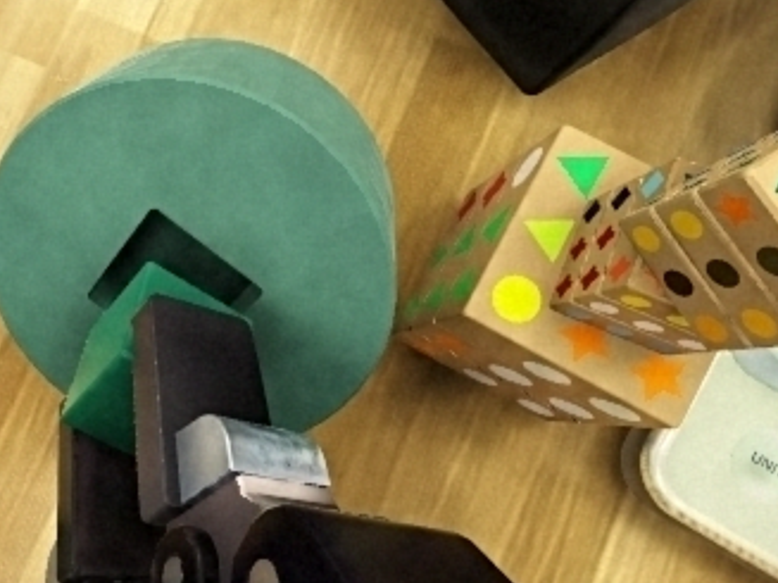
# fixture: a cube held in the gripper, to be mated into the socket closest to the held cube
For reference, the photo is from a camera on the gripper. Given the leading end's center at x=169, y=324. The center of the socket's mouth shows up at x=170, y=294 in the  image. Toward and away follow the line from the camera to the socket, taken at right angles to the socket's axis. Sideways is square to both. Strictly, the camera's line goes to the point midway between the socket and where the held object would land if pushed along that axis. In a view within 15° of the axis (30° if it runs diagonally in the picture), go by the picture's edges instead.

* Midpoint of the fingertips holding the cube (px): x=153, y=367
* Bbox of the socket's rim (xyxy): [85, 205, 265, 370]
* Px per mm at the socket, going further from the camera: 3.8
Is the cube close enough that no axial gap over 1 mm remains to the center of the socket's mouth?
No
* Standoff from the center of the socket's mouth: 7.4 mm
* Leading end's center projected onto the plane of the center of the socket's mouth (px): x=178, y=306
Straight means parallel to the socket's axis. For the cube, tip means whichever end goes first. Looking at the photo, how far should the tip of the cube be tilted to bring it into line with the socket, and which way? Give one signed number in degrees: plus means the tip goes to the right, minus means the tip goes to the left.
10°
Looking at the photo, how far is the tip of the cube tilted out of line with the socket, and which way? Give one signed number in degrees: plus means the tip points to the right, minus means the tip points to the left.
-10°
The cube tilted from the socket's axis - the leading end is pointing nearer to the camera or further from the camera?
Nearer
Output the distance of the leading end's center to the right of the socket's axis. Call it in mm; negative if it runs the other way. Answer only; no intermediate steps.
2.8
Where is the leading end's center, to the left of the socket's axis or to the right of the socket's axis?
Right
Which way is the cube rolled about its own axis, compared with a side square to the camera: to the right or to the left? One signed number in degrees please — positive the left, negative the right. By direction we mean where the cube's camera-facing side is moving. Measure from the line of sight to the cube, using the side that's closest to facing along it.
-24
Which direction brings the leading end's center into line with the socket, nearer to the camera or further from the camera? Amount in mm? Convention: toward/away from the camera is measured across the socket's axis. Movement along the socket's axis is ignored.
Nearer, 1.9 mm
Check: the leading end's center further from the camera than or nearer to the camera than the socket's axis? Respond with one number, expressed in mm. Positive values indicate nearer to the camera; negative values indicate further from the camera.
-1.9
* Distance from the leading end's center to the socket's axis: 3.4 mm
